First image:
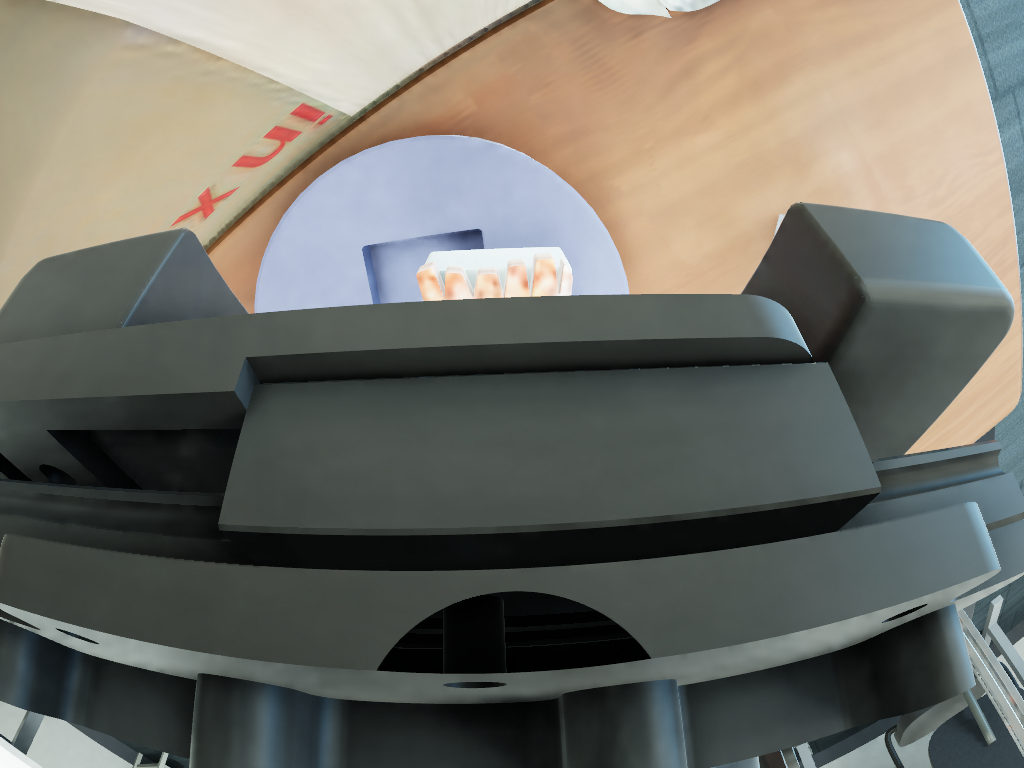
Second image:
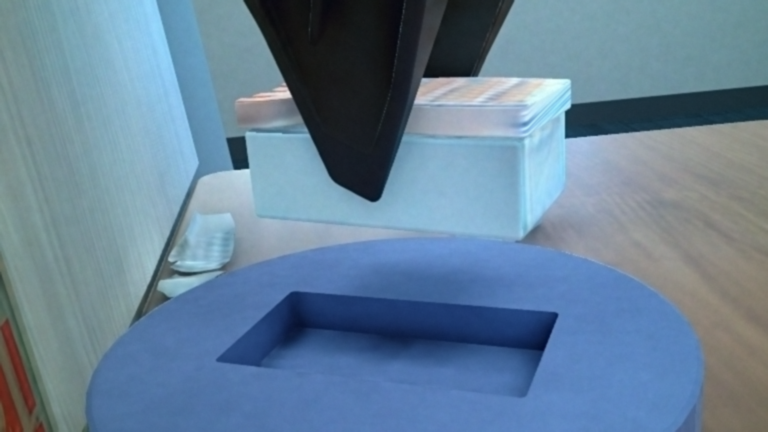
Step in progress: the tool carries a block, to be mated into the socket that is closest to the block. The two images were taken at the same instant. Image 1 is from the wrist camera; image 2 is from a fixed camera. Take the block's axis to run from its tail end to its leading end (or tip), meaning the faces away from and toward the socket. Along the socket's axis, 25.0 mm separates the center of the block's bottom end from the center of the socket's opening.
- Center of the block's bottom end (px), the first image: (499, 357)
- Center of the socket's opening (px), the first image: (437, 336)
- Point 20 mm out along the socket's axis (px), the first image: (432, 360)
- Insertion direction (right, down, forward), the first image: [-0.04, -0.46, 0.89]
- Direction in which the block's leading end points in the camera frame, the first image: [-0.04, -0.46, 0.89]
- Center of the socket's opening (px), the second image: (390, 336)
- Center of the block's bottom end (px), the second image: (410, 205)
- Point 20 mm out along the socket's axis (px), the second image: (384, 255)
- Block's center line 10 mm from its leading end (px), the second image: (408, 165)
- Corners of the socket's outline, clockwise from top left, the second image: (213, 361), (292, 290), (559, 312), (525, 398)
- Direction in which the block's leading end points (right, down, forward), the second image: [0.07, 0.95, 0.32]
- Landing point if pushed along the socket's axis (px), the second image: (417, 299)
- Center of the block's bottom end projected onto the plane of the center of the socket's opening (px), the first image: (497, 327)

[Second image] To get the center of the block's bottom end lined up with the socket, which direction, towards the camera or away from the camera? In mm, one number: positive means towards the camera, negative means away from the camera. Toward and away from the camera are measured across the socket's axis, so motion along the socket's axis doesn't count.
19.8

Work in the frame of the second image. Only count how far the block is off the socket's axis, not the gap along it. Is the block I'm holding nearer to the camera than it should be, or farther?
It's farther than it should be.

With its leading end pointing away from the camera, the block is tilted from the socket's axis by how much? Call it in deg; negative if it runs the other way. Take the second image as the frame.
0

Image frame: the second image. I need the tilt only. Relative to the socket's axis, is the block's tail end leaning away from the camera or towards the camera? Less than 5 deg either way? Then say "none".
none

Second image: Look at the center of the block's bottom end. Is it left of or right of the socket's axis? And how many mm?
7.1 mm right

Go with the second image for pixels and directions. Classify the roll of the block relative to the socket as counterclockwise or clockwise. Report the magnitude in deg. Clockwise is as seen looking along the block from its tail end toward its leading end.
5 deg clockwise

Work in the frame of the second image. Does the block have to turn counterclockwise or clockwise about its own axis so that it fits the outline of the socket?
Counterclockwise
